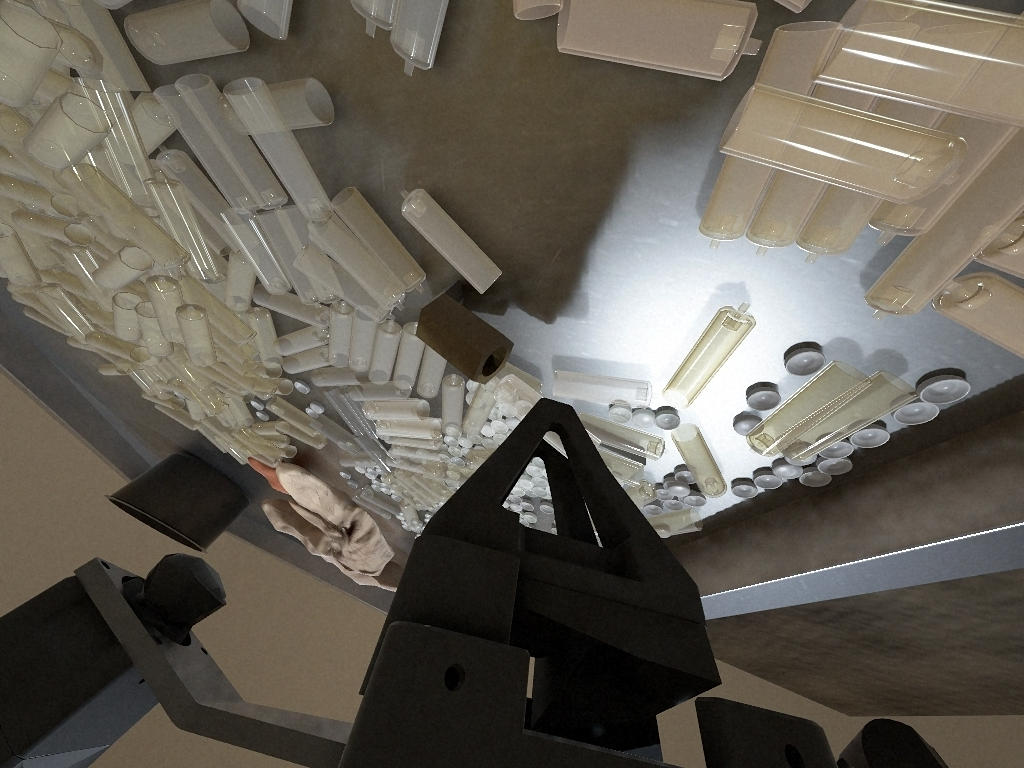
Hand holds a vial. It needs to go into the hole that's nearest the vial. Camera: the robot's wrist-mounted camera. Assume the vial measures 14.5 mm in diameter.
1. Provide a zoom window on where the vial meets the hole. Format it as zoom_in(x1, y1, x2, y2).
zoom_in(440, 340, 540, 440)
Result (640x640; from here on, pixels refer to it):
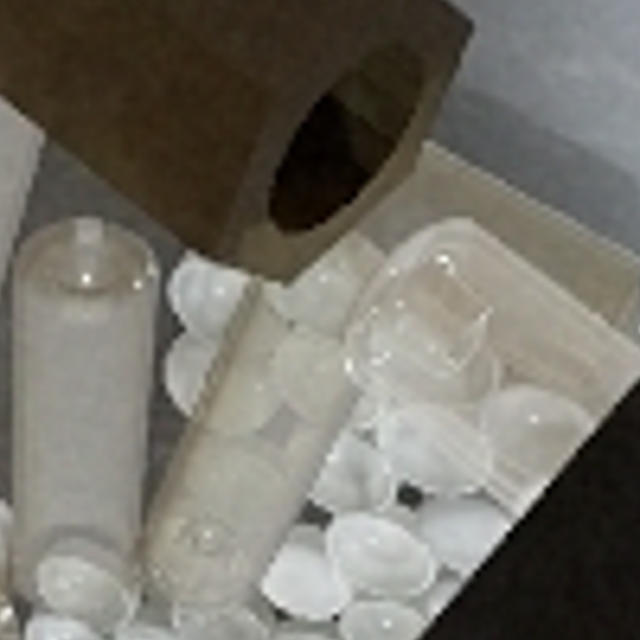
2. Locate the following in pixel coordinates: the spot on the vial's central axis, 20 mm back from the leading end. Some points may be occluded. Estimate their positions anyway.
x=562, y=420
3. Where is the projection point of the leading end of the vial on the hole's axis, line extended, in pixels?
x=399, y=177
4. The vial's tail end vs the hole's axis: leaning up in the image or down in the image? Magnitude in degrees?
0°
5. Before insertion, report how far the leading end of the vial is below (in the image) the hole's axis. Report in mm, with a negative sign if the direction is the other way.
+6.5
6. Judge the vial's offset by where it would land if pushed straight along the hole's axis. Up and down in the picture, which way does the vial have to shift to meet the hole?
Up
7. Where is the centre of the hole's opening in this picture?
x=348, y=139
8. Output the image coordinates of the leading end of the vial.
x=351, y=254
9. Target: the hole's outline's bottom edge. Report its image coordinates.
x=278, y=232
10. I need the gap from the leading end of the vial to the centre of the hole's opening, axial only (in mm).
4.9 mm
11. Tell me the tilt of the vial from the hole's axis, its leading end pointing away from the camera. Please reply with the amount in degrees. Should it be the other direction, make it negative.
0
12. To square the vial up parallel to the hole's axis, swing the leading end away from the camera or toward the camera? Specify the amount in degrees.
0°
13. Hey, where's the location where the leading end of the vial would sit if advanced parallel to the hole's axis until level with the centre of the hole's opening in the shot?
x=302, y=216
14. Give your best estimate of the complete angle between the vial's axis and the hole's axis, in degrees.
0°
